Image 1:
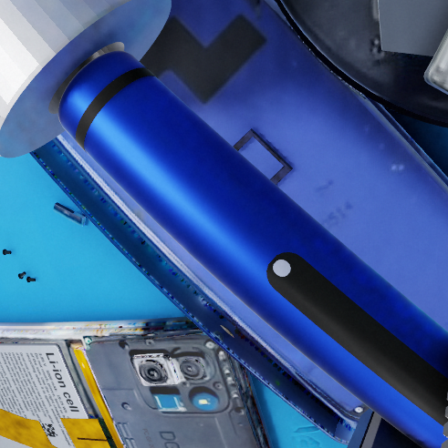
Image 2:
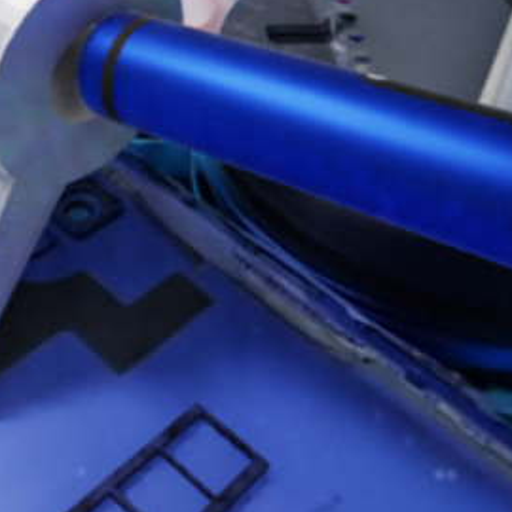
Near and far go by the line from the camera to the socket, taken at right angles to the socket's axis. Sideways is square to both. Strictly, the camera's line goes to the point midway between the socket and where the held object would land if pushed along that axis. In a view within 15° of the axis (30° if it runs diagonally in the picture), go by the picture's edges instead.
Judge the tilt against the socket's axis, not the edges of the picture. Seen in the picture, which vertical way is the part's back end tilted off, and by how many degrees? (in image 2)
Up, 12°
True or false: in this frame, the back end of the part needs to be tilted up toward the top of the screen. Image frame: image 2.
False
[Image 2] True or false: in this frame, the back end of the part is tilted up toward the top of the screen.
True
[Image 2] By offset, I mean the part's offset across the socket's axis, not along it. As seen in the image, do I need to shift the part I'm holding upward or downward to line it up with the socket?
downward
